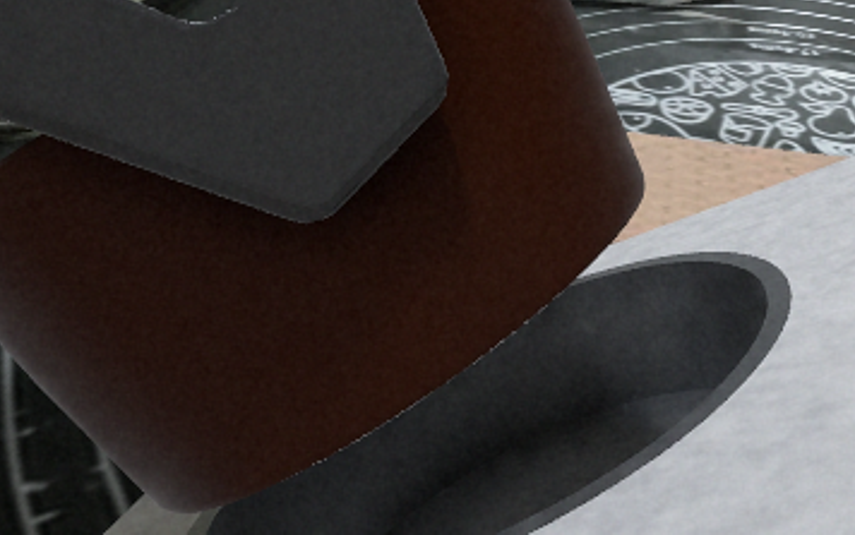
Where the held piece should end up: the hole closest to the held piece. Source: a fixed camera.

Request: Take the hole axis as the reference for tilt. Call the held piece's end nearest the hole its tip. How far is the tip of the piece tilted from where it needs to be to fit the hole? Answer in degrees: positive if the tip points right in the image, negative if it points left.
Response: +9°

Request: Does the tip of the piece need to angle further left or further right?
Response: Further left

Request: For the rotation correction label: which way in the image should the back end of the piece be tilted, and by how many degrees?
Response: Right, 9°

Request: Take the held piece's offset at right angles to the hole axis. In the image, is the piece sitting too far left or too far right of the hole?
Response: Left
